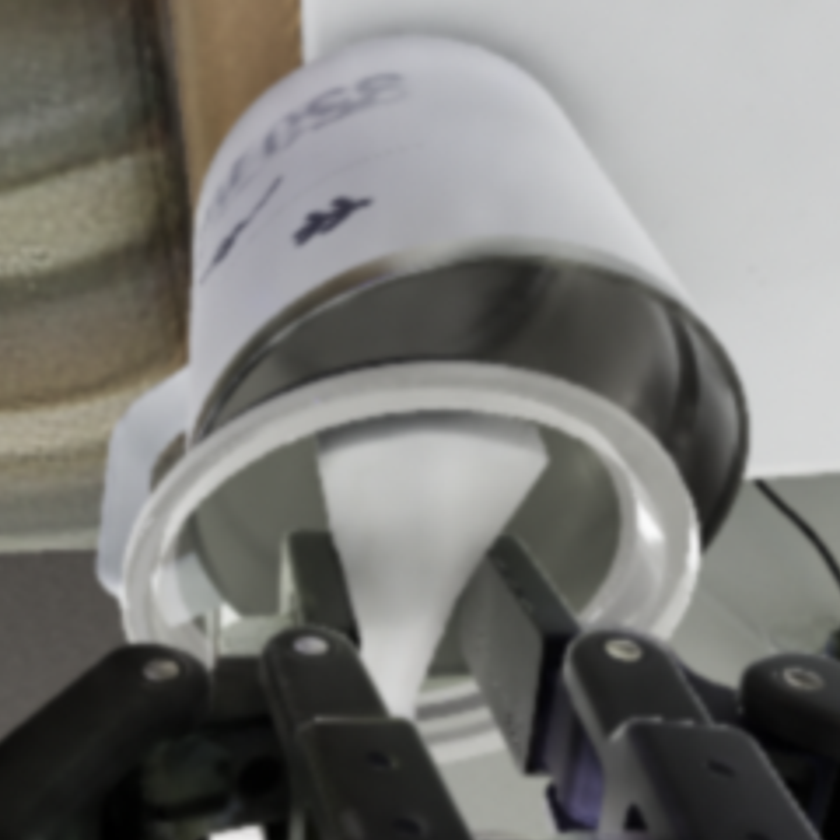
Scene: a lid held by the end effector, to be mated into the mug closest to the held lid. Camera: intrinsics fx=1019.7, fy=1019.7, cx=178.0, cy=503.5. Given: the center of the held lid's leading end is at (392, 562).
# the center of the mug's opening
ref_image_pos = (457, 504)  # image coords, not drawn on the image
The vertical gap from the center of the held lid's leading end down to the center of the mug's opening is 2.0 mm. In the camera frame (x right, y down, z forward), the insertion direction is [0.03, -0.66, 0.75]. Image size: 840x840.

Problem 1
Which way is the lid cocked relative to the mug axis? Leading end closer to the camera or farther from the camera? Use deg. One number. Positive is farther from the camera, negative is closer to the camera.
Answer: -1

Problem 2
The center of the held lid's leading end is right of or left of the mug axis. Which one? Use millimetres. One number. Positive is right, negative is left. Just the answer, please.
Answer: -12.2

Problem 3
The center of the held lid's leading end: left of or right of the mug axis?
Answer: left

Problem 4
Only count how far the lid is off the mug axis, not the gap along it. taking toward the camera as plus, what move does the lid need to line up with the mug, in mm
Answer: +8.2 mm

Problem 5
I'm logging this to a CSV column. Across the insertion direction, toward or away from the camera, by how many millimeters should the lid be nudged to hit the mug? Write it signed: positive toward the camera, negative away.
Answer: 8.2
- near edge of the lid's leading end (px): (342, 363)
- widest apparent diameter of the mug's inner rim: 552 px
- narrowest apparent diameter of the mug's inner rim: 395 px
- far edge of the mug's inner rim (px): (487, 668)
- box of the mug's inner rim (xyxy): [193, 266, 738, 673]
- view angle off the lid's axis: 47°
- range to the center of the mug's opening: 17.1 cm
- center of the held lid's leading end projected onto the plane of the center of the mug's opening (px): (390, 554)
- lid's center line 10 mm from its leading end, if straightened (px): (400, 606)
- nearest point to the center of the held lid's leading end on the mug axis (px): (459, 512)
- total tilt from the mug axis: 2°
